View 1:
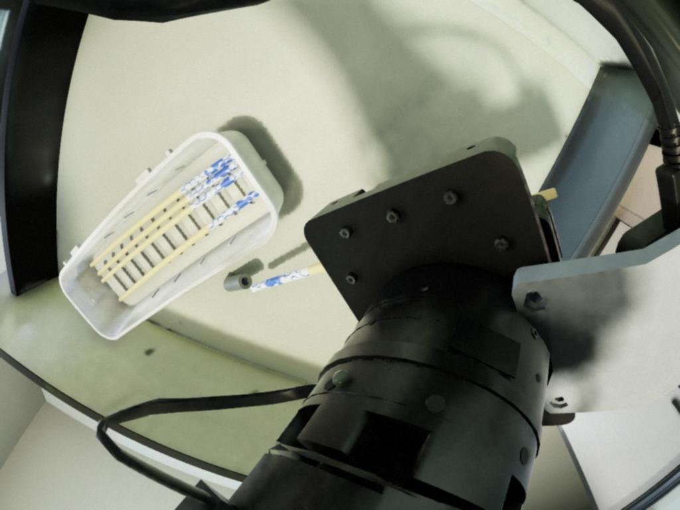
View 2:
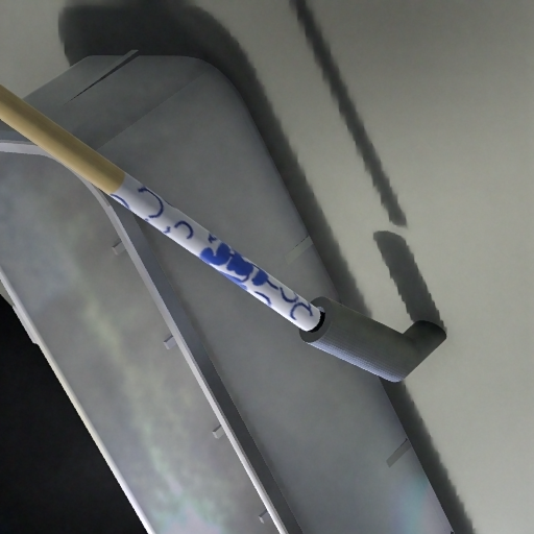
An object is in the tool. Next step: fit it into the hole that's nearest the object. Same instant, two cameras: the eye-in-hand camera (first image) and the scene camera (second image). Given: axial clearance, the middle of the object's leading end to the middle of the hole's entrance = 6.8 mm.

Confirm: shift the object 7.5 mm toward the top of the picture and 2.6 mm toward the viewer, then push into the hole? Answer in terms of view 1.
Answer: Not yet. Swing the object's rear end 5° toward the bottom of the picture and 7° toward the viewer, pivoting on its leading end. Then make that move, and guide it straight in.
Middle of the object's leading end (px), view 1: (252, 288)
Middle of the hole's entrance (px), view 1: (245, 281)
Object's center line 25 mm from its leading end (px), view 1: (269, 283)
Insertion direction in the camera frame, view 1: [-0.68, 0.16, 0.72]
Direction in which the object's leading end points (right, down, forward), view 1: [-0.74, 0.25, 0.62]
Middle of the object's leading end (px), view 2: (312, 320)
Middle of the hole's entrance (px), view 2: (315, 319)
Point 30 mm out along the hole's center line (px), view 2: (236, 282)
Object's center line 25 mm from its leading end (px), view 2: (250, 277)
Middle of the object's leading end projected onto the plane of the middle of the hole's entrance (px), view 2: (330, 329)
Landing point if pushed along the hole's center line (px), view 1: (249, 289)
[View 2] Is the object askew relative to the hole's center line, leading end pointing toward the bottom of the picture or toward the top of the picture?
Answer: Down
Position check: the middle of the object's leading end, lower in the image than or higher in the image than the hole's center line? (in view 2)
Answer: Lower
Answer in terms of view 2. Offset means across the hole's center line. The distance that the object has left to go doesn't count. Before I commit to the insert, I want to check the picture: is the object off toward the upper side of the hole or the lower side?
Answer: It's off toward the lower side in the picture.
